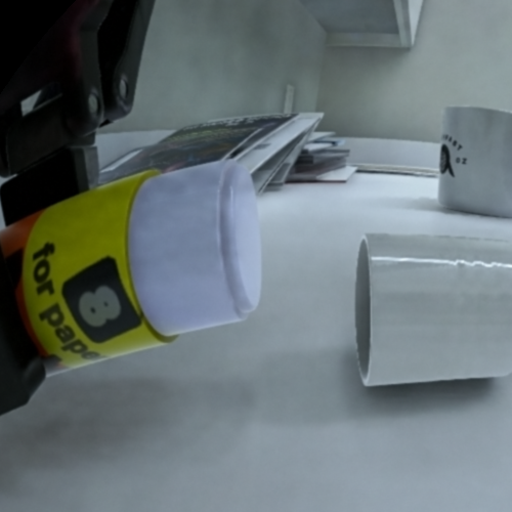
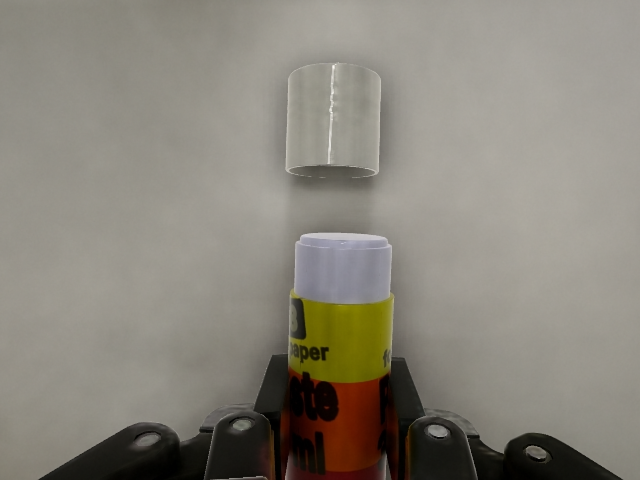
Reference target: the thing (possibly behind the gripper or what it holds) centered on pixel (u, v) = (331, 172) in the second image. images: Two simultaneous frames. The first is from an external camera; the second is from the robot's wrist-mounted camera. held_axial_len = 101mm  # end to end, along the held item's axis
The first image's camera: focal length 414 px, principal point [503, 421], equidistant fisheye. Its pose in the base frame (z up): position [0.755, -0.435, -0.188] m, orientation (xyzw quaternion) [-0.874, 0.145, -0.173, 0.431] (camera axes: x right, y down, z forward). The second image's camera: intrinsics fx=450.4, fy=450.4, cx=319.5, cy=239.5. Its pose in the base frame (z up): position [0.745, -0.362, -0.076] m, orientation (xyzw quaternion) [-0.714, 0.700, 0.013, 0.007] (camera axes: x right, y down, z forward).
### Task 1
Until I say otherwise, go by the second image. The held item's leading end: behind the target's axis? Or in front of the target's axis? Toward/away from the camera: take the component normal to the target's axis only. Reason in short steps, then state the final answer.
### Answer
The second image: leading end at [343, 236], target at [331, 172]
The first image: leading end at [249, 237], target at [361, 309]
Let g be the gap along the axis, d the offset away from the second image's camera, and s the offset to the right in the second image
s ≈ 4.1 mm
In the second image it looks 17.5 mm out along the axis: 0.99 g + 0.14 d = 17.5
In the first image it looks -13.2 mm across the axis (down is positive): 0.93 d + 0.36 s = -13.2
Solving: g = 19.9 mm, d = -15.8 mm
So: in front

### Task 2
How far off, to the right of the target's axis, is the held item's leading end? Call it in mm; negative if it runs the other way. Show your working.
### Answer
Leading end at [343, 236], target at [331, 172]
Gap along the axis ≈ 20.0 mm
Pushed straight in, it lands at [346, 164]
Its miss has a component of 13.8 px to the right
Scale that way ≈ 3.38 px/mm
Offset = 13.8 / 3.38 = 4.1 mm
So: 4.1

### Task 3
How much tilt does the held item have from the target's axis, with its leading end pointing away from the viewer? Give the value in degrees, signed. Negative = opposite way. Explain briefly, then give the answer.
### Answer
Leading end at [343, 236]
50 mm back along its center line: [337, 408]
If it were straight, that would be at [338, 414]
The difference has a component of 6.0 px away from the viewer
At about 1.37 px/mm, that's 6.0 / 1.37 = 4.4 mm
Its back end leans asin(4.4 / 50) = 5° that way, so its leading end points toward the viewer
So: -5
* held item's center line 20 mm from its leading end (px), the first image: [142, 261]
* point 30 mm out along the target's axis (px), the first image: [207, 322]
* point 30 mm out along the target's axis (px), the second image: [329, 267]
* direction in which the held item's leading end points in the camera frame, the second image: [0.03, -0.99, -0.10]
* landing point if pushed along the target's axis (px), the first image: [368, 232]

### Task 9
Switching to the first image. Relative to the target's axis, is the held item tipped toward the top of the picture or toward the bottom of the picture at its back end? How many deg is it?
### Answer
down, 5 degrees

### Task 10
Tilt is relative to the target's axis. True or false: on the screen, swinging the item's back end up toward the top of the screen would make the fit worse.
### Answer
False

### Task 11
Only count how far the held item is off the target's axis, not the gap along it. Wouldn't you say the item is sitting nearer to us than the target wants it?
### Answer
Yes

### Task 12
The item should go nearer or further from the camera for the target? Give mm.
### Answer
Further, 8.2 mm.
